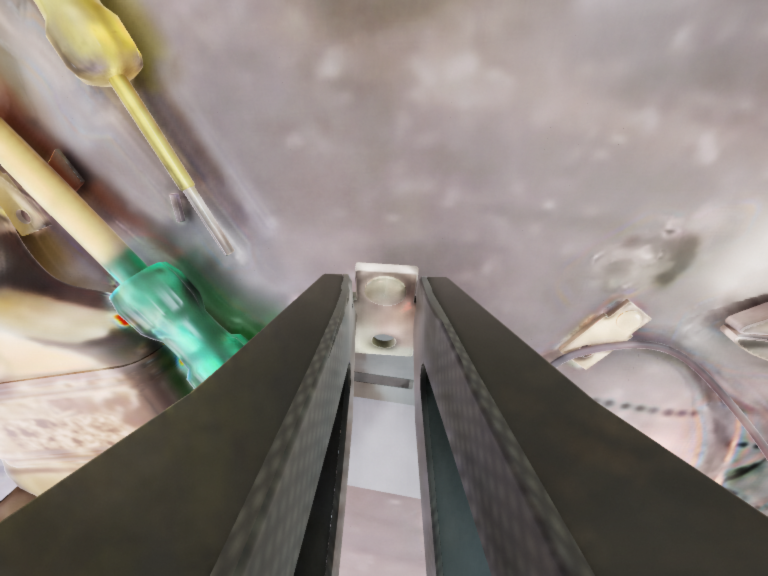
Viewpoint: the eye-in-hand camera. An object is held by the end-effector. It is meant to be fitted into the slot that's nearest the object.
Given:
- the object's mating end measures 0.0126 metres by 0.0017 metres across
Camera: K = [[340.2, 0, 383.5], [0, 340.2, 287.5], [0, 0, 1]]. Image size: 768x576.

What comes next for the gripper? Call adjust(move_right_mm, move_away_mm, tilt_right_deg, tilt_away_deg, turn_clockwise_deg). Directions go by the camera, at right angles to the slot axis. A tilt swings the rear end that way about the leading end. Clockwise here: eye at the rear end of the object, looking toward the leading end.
adjust(-0.5, 2.0, 0, 22, 7)
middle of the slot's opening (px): [379, 379]
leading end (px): [383, 351]
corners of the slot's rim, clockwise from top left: [353, 371], [409, 379], [408, 388], [349, 379]
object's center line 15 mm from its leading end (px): [385, 308]
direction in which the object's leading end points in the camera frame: [-0.02, 0.67, 0.75]
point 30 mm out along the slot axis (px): [383, 260]
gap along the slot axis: 9.6 mm
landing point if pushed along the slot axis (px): [382, 385]
